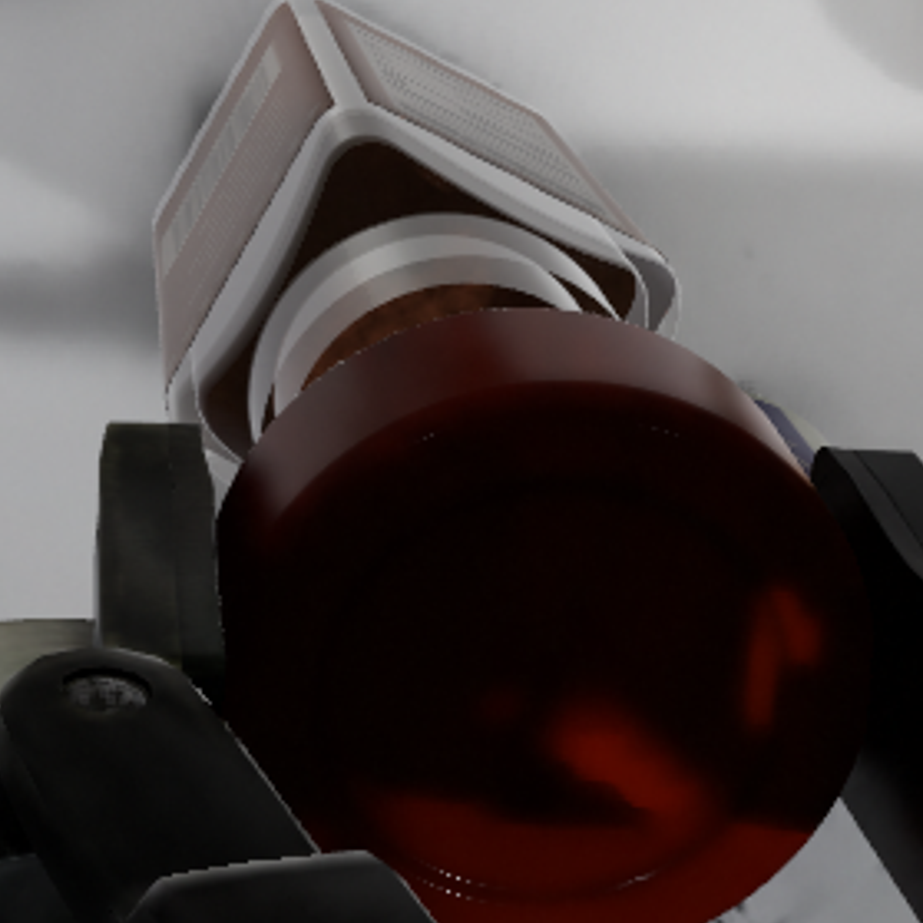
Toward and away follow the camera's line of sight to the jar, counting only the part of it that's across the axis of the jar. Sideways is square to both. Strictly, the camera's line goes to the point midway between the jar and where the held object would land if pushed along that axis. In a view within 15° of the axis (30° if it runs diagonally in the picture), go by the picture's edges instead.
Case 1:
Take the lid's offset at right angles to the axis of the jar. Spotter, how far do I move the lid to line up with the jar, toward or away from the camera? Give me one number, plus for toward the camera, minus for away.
-9.1 mm
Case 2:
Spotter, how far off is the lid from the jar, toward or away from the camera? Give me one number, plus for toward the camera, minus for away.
+9.1 mm
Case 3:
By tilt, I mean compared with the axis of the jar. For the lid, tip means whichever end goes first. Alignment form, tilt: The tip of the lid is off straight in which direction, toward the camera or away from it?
The tip is off straight by 5° toward the camera.
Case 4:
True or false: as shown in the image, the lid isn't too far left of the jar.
False
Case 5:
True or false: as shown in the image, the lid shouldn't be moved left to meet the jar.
True
